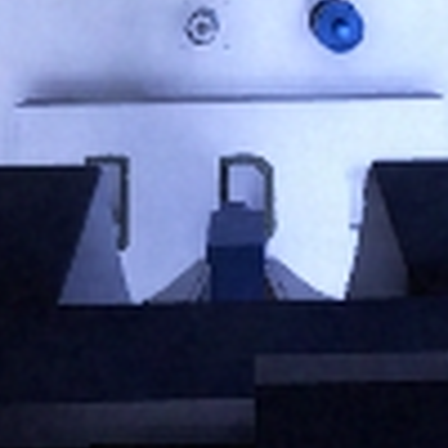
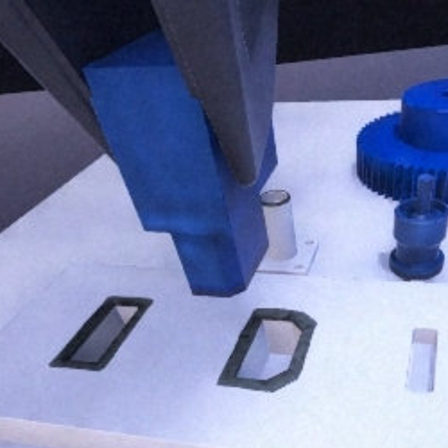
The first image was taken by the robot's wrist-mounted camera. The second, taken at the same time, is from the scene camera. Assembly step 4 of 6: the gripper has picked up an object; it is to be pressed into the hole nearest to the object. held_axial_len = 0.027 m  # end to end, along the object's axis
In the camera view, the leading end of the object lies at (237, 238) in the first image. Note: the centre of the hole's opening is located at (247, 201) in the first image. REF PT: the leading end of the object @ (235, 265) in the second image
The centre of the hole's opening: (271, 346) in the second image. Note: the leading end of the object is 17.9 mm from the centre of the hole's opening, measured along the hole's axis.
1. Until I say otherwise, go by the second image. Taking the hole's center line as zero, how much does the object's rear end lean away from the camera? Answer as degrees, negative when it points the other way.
-1

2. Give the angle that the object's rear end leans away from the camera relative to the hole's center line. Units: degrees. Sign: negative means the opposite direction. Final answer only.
-1
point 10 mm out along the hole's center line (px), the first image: (247, 217)
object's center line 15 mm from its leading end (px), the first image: (237, 271)
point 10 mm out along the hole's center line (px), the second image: (262, 302)
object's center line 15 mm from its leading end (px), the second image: (208, 160)
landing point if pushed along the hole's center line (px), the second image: (256, 350)
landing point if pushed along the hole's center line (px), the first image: (237, 207)
